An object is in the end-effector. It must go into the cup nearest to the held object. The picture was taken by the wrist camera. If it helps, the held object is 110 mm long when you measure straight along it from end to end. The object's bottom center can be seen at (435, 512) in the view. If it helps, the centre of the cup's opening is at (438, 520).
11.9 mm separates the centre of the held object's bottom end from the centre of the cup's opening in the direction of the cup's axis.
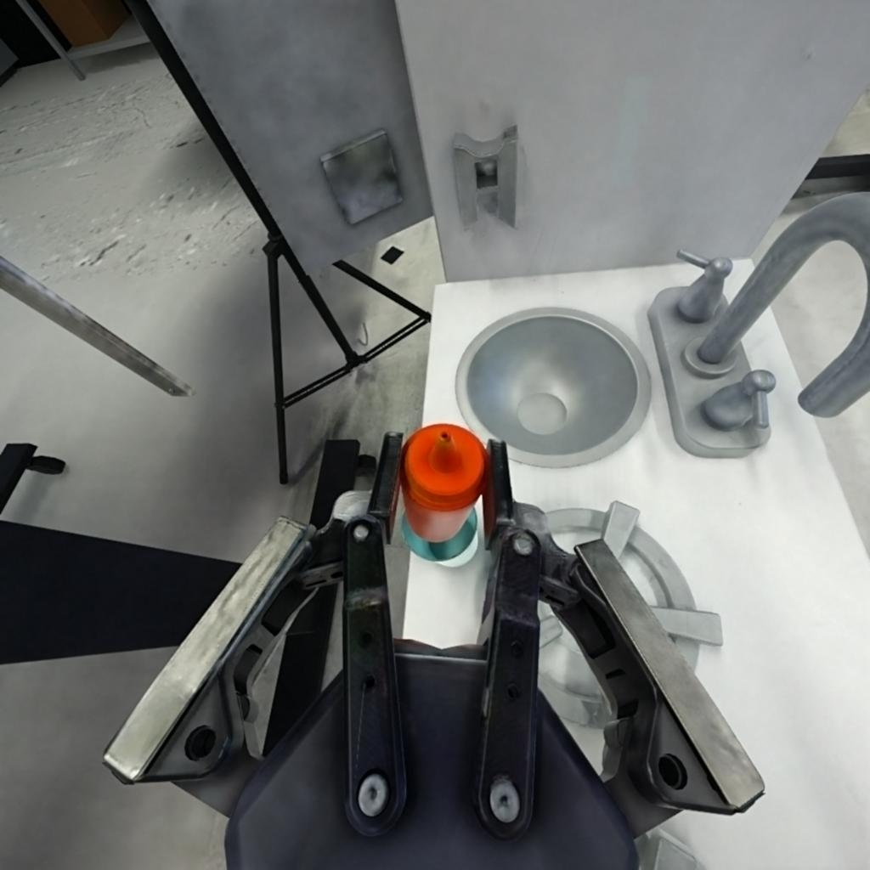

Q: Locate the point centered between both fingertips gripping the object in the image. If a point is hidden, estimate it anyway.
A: (443, 448)
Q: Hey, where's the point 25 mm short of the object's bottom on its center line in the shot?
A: (437, 502)
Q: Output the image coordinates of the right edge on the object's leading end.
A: (464, 512)
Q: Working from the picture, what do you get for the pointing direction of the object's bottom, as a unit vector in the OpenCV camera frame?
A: [-0.04, 0.40, 0.92]
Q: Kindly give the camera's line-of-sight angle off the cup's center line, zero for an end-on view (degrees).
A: 15 degrees
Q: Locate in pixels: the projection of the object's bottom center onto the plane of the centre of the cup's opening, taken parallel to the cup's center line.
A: (438, 516)
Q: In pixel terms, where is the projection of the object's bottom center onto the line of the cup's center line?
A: (435, 516)
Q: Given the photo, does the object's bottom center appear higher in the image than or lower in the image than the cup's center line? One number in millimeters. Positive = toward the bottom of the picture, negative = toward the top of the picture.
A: -2
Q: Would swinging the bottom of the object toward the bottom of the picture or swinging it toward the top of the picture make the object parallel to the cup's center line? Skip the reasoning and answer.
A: down
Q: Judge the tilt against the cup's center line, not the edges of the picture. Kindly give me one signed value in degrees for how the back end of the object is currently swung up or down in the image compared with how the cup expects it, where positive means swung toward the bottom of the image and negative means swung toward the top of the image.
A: +2°
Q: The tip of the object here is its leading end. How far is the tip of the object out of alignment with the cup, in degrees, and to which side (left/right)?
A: 12 degrees, left
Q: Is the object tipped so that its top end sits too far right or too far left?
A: right
